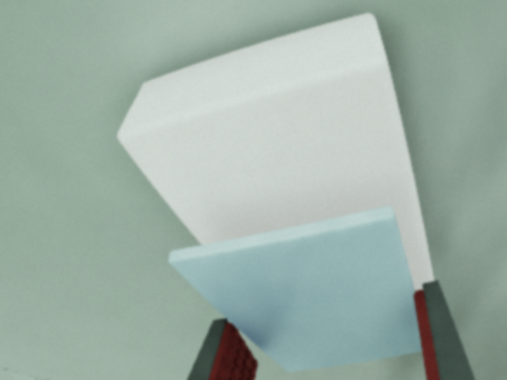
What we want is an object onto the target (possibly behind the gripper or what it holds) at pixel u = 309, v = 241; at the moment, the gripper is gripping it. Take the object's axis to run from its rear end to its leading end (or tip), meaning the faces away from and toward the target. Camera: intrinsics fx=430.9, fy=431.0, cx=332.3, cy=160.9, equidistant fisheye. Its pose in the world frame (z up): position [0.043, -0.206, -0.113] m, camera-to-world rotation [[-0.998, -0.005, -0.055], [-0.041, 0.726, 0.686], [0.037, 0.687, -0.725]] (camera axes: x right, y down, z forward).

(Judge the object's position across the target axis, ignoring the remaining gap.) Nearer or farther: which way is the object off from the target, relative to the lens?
Farther
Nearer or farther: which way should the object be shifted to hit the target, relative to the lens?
Nearer
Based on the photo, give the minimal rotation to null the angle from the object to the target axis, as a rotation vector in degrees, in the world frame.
[0, 1, 0]
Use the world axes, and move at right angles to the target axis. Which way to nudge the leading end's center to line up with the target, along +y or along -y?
-y
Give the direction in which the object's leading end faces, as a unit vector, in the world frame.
[0.02, 0.00, -1.00]
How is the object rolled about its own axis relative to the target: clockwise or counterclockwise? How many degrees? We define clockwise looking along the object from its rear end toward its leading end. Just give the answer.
0°
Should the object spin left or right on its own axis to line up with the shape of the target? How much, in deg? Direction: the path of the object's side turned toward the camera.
0°
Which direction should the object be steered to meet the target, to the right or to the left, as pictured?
It should be steered to the left.
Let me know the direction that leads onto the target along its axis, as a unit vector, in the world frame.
[0.00, 0.00, -1.00]
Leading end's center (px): (324, 309)
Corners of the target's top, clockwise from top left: (111, 137), (387, 57), (437, 299), (273, 327)
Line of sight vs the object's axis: 63°
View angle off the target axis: 54°
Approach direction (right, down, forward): [-0.04, -0.69, 0.73]
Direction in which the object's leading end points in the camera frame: [-0.06, -0.69, 0.73]
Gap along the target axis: 14.3 mm
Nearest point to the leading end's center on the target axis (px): (310, 283)
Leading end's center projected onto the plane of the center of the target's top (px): (322, 270)
